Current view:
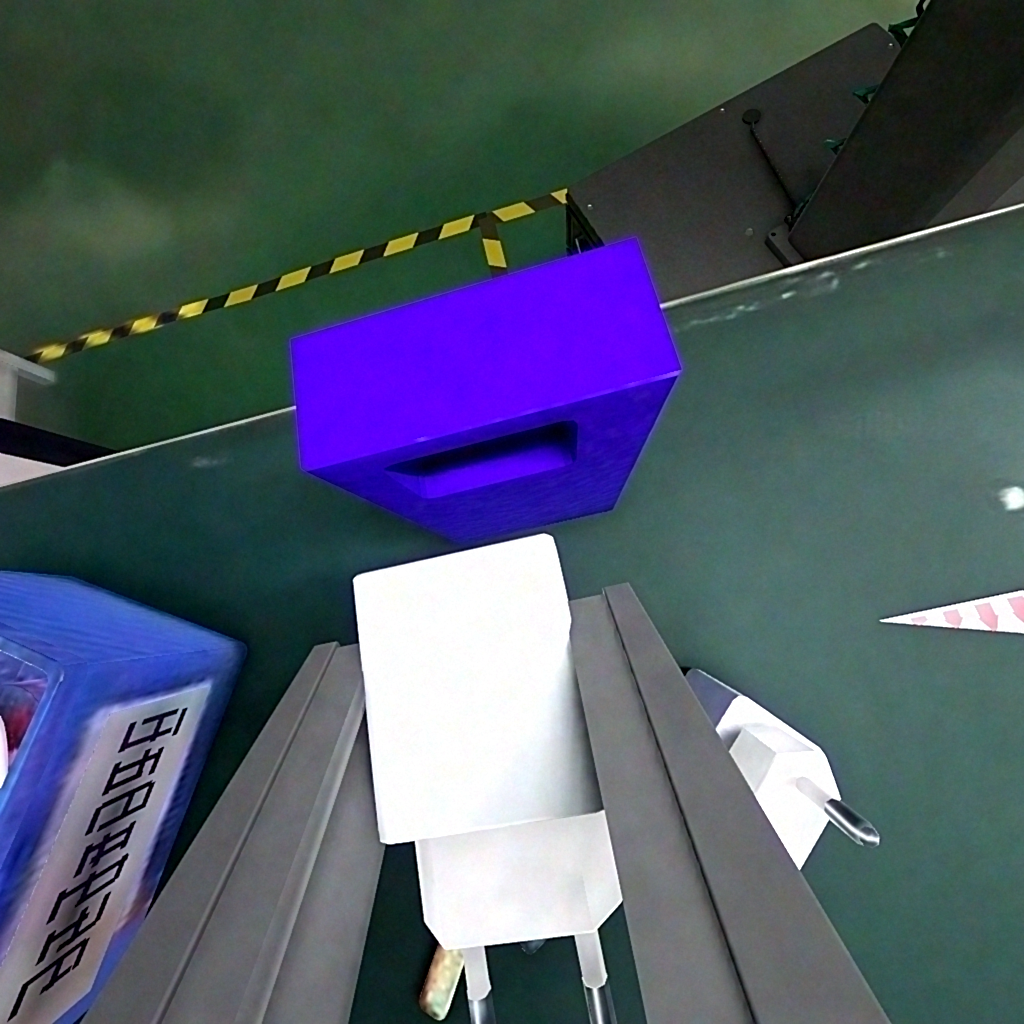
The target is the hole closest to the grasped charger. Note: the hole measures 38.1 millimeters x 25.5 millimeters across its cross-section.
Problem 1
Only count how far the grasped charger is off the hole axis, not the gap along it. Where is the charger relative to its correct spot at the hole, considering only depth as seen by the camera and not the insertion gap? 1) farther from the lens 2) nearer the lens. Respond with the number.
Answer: 1

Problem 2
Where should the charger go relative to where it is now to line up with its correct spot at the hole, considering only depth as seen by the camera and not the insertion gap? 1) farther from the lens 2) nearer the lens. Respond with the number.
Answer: 2

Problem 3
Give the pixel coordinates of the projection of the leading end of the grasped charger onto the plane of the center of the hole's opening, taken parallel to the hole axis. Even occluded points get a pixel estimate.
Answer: [449, 475]

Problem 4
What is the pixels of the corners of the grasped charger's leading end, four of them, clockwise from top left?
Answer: [346, 576], [550, 530], [556, 548], [403, 581]

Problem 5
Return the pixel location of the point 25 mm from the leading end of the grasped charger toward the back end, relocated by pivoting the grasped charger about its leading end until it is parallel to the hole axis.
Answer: [487, 688]

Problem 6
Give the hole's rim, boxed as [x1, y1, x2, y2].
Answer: [377, 417, 578, 500]

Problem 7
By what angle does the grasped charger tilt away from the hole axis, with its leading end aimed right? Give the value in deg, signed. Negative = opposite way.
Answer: 0

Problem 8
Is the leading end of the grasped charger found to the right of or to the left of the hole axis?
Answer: left

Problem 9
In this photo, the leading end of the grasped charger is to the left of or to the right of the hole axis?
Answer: left

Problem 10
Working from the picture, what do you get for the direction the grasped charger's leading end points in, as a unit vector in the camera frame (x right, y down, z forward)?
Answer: [-0.19, -0.95, 0.24]

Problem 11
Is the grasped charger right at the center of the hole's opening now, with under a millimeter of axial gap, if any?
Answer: no

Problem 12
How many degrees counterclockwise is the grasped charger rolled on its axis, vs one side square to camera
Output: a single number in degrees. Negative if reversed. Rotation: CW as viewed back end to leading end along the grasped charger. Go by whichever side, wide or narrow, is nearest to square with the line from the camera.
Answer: 14

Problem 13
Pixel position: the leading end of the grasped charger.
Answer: [464, 560]

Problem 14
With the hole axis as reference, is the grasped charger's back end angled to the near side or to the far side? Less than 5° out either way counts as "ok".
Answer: ok

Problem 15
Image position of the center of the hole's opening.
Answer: [489, 465]

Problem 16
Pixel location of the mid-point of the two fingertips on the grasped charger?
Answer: [481, 660]

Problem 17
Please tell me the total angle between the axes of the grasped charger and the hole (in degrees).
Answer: 0
